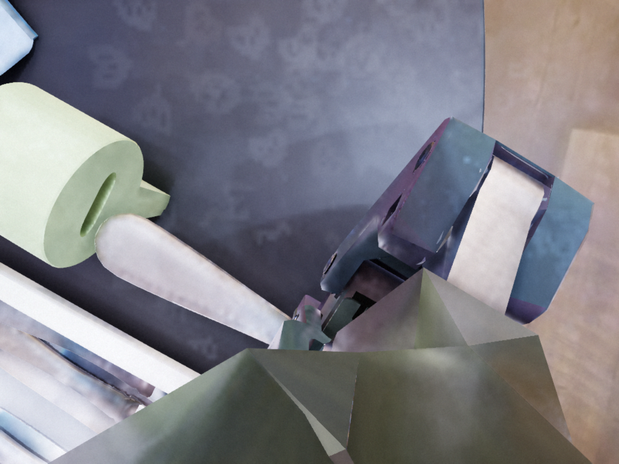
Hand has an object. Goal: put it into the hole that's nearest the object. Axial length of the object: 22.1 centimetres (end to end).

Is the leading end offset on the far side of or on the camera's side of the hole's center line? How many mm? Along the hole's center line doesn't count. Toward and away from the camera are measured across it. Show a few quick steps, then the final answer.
Leading end at (98, 228), hole at (98, 204)
Gap along the axis ≈ 2.1 mm
Pushed straight in, it lands at (93, 225)
Its miss has a component of 7.2 px away from the camera
Scale that way ≈ 1.45 px/mm
Offset = 7.2 / 1.45 = 5.0 mm
So: 5.0 mm to the far side
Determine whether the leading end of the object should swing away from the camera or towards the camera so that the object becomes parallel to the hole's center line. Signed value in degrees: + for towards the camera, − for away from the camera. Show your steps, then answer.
If it were straight, the object would be seen about 65° from end-on
It's seen about 74° from end-on
Its tail end leans 74 - 65 = 9° away from the camera, so its leading end points towards the camera
So: -9
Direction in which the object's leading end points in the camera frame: [-0.87, -0.50, -0.04]
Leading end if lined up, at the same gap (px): (103, 208)
